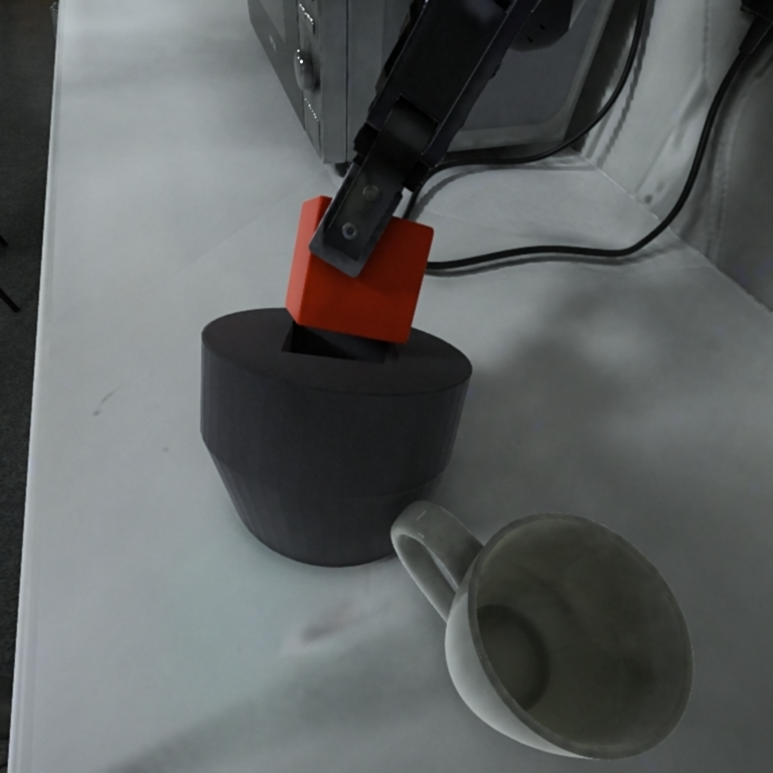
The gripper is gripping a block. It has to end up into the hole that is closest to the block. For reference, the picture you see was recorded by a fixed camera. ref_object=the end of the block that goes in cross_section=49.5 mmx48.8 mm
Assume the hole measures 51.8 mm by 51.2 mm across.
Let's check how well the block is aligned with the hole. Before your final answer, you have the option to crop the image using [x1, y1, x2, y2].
[200, 190, 430, 420]
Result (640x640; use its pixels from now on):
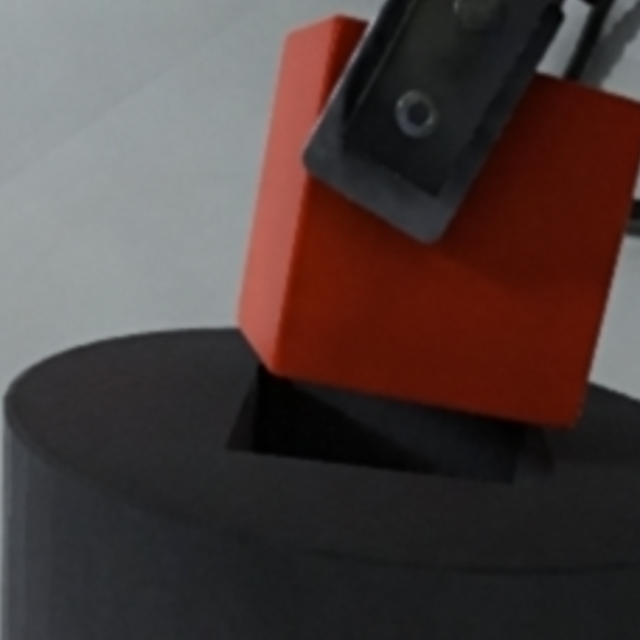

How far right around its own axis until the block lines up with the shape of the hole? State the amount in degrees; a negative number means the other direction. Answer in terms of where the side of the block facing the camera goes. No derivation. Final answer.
-12

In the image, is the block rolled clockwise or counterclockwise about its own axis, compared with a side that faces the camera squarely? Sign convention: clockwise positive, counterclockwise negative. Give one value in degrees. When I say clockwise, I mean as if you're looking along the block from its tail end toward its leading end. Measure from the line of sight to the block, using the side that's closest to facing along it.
-15

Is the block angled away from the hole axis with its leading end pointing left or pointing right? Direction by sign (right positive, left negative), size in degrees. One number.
-5

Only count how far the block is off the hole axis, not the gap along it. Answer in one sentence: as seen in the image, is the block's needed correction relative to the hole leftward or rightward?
Its needed correction is rightward.

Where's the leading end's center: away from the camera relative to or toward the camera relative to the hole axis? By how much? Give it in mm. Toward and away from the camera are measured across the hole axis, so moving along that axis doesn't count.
away, 1.9 mm

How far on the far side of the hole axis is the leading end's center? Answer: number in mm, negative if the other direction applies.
+1.9

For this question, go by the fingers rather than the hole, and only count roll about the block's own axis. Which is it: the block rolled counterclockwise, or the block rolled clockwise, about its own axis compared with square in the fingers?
counterclockwise

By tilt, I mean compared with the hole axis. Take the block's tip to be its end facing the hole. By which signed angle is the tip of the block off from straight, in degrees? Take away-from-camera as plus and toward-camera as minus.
-7°

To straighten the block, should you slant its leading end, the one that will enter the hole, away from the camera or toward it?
away
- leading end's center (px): (395, 374)
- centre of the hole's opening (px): (397, 420)
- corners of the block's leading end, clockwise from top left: (233, 323), (488, 373), (578, 432), (270, 376)
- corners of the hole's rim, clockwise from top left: (258, 362), (531, 398), (563, 491), (223, 449)
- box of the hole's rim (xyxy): [223, 362, 563, 491]
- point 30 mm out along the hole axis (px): (420, 242)
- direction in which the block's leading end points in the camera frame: [-0.23, 0.94, 0.24]
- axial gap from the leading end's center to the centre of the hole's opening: 7.4 mm
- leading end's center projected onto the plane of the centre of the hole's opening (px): (389, 416)
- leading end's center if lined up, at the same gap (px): (402, 378)
